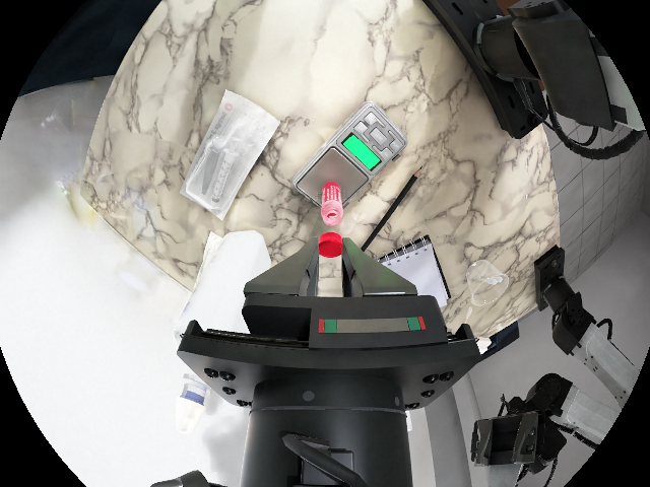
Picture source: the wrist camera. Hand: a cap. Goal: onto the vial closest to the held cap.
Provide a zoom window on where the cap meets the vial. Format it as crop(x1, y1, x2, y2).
crop(290, 160, 400, 270)
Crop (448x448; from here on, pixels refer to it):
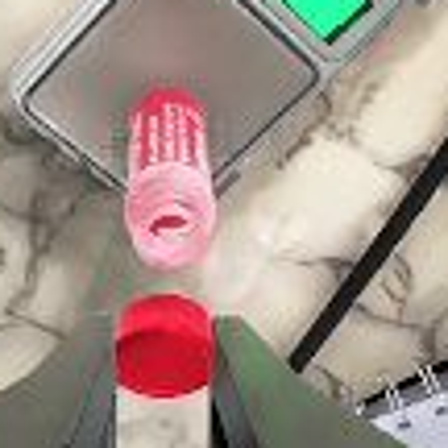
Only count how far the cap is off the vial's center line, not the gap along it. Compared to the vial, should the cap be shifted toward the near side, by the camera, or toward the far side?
Toward the far side, 3.4 mm.
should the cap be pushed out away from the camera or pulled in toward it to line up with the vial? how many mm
pushed out away from the camera, 3.4 mm
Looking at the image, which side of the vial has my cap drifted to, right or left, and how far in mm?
Left, 1.6 mm
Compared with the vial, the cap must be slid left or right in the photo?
Right
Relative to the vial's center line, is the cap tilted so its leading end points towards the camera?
yes
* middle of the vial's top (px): [170, 236]
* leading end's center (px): [163, 324]
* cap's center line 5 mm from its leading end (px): [163, 347]
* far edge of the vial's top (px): [171, 270]
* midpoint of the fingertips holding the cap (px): [163, 348]
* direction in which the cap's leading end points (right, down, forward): [0.01, -0.76, 0.65]
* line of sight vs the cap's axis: 49 degrees
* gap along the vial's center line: 35.3 mm
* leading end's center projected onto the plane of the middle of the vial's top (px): [162, 222]
